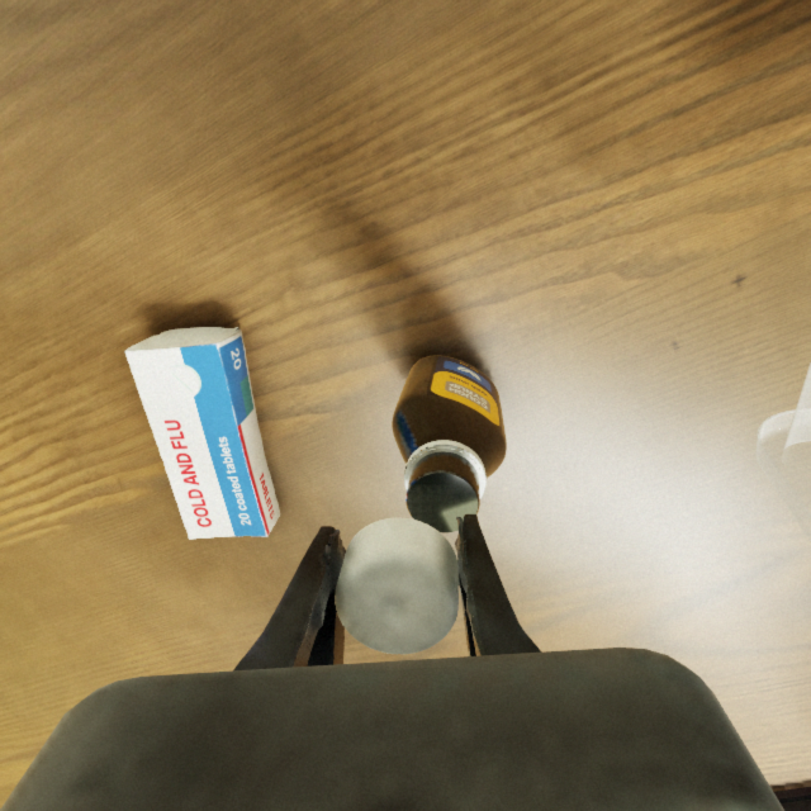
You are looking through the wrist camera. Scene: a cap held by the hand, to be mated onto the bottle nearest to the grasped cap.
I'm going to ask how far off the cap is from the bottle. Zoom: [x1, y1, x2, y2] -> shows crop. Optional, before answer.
[350, 400, 670, 720]
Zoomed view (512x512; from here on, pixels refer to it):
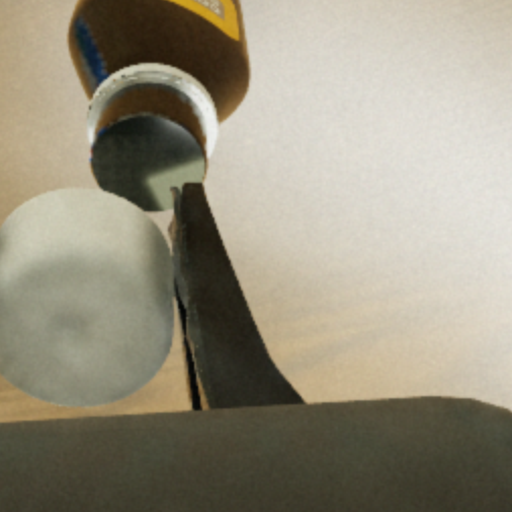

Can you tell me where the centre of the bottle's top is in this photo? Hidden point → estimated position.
(147, 165)

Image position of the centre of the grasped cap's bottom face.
(81, 267)

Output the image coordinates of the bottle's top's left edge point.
(88, 155)

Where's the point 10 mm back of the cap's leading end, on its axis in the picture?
(76, 307)

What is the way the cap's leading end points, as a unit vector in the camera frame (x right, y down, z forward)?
[0.07, -0.31, 0.95]

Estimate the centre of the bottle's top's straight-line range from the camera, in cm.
17.1 cm

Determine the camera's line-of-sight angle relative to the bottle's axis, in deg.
34

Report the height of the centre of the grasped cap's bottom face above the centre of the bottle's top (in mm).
37.6

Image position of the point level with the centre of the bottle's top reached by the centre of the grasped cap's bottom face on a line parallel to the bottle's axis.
(105, 144)

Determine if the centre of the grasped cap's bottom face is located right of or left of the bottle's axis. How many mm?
9.4 mm left

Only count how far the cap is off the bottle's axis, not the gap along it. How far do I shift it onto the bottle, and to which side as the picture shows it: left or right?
9.4 mm to the right

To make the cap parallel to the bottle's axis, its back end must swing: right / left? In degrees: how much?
3 degrees left

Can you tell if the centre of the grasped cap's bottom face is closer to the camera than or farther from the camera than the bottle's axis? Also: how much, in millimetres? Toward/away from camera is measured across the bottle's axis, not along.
3.5 mm closer

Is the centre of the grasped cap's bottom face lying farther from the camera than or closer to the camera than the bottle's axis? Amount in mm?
3.5 mm closer

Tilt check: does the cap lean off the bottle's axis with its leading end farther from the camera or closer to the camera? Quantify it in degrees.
5 degrees farther
